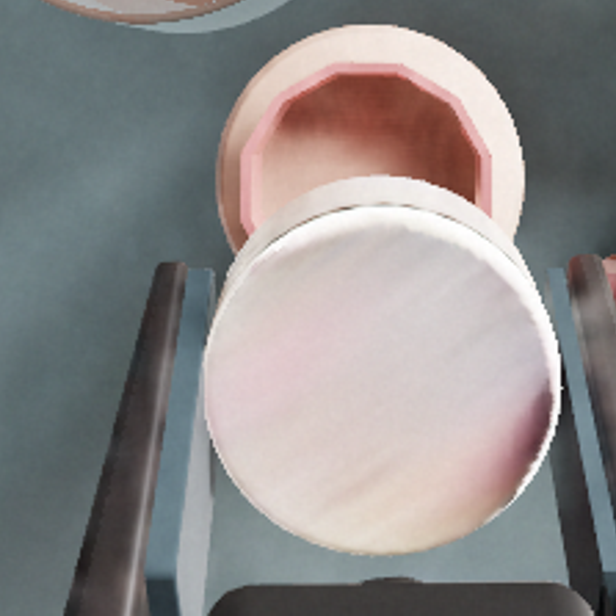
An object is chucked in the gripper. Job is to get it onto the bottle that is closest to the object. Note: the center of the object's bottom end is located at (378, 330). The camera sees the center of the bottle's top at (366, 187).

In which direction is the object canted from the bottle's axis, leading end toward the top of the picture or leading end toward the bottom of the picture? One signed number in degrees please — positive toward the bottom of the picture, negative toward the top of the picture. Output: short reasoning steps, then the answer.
Leading end at (378, 330)
10 mm back along its center line: (380, 360)
If it were straight, that would be at (377, 344)
The difference has a component of 16.4 px toward the bottom of the picture
At about 8.48 px/mm, that's 16.4 / 8.48 = 1.9 mm
Its rear end leans asin(1.9 / 10) = 11° that way, so its leading end points toward the top of the picture
=> -11
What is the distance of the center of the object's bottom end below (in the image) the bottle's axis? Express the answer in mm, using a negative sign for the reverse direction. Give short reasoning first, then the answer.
Leading end at (378, 330), bottle at (366, 187)
Gap along the axis ≈ 11.2 mm
Pushed straight on, it lands at (379, 317)
Its miss has a component of 129.5 px toward the bottom of the picture
Scale that way ≈ 7.43 px/mm
Offset = 129.5 / 7.43 = 17.4 mm
=> 17.4
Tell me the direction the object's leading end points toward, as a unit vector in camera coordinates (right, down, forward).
[0.00, -0.13, 0.99]
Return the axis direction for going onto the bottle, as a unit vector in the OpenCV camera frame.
[0.04, 0.07, 1.00]
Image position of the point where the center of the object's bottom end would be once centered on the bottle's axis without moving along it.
(364, 192)
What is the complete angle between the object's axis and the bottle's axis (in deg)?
11
